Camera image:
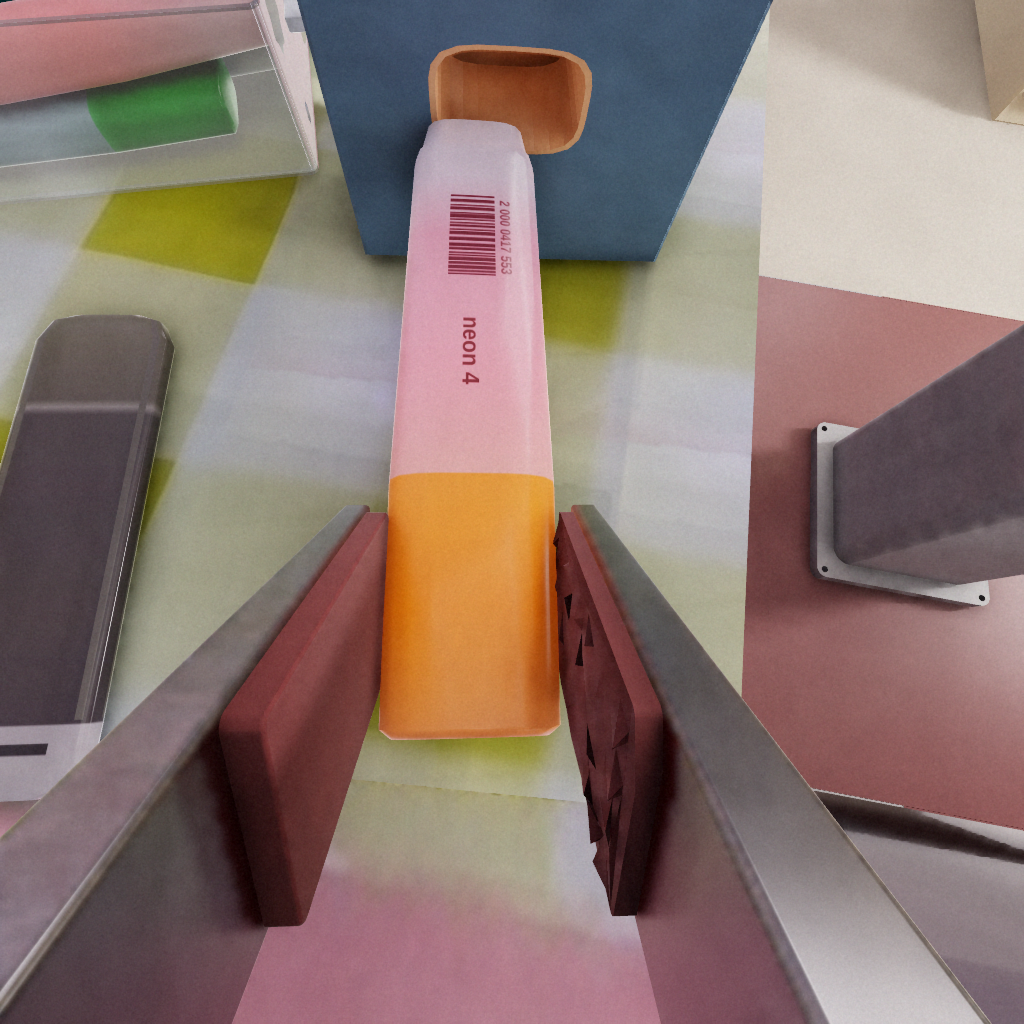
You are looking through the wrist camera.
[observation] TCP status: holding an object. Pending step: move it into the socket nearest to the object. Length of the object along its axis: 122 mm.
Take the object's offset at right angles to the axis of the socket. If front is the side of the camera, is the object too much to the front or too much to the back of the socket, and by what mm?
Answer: Too much to the back, 7.2 mm.
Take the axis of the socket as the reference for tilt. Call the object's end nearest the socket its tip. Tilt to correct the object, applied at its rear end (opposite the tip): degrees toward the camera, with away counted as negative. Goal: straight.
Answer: -5°
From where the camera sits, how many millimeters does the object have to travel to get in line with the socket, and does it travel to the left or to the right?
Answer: 8.0 mm, to the right
